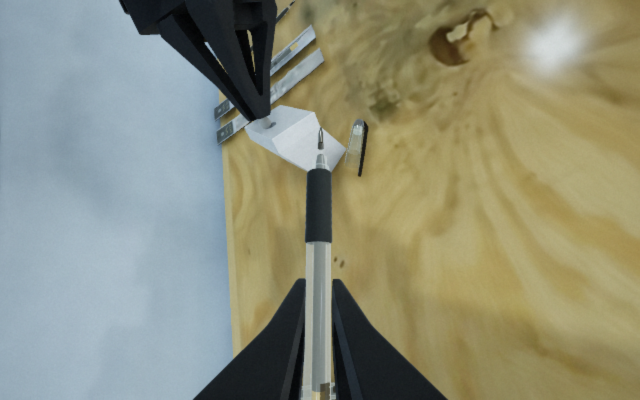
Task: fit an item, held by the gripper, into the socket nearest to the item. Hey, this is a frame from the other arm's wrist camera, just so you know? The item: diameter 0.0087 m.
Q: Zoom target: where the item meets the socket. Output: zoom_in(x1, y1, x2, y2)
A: zoom_in(210, 80, 310, 180)
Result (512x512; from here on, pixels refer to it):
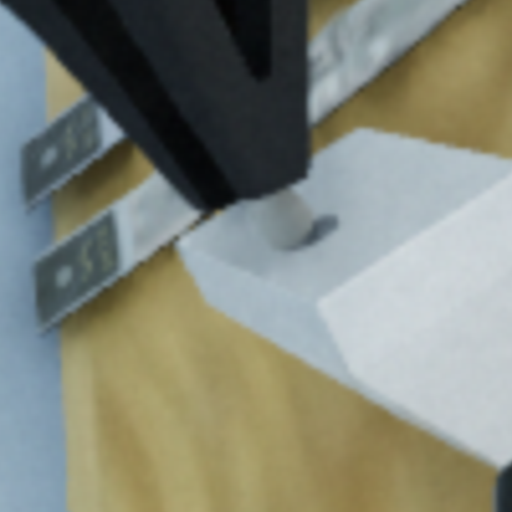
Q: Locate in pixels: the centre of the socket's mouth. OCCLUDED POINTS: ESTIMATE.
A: (308, 233)
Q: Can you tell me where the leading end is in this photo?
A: (291, 229)
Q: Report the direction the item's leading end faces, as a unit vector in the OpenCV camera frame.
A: [0.43, 0.52, 0.74]
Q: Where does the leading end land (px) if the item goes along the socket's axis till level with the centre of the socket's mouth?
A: (296, 239)
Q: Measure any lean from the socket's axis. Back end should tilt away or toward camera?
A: away
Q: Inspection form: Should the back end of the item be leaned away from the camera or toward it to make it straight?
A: The back end should be leaned 12° away from the camera.
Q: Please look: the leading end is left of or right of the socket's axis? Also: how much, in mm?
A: left, 2.1 mm
